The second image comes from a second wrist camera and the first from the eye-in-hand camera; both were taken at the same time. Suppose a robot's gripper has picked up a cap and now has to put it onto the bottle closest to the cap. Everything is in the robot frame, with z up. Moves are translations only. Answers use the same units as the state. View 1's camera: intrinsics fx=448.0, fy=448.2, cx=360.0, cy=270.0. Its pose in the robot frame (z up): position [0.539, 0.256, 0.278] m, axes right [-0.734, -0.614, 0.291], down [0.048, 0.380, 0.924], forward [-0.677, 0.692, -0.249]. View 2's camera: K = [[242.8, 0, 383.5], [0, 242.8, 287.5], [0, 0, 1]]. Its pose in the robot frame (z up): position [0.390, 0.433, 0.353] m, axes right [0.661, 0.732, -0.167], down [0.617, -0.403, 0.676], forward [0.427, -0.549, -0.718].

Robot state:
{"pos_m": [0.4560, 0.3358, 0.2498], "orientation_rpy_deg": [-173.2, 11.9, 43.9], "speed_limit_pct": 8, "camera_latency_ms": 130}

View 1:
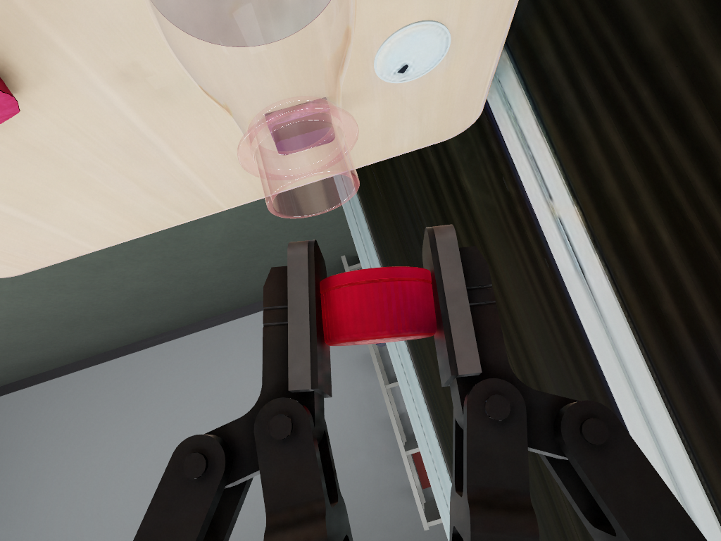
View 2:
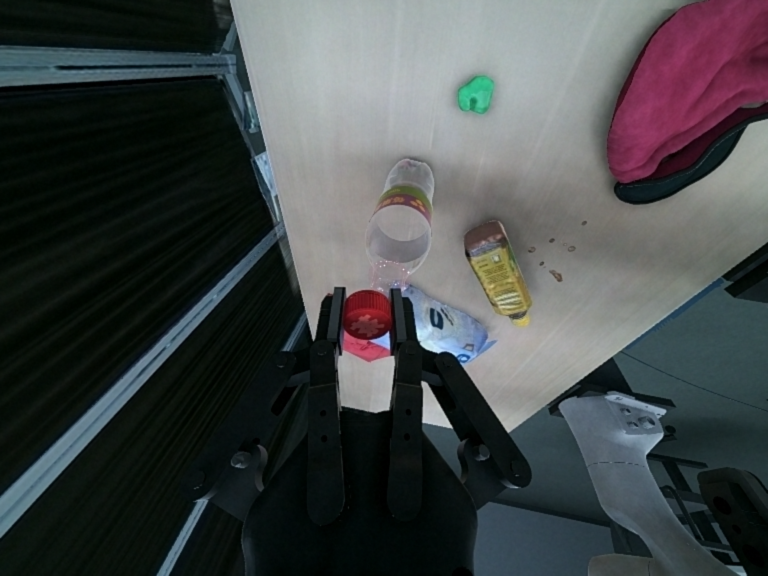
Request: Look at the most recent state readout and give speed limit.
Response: 8%
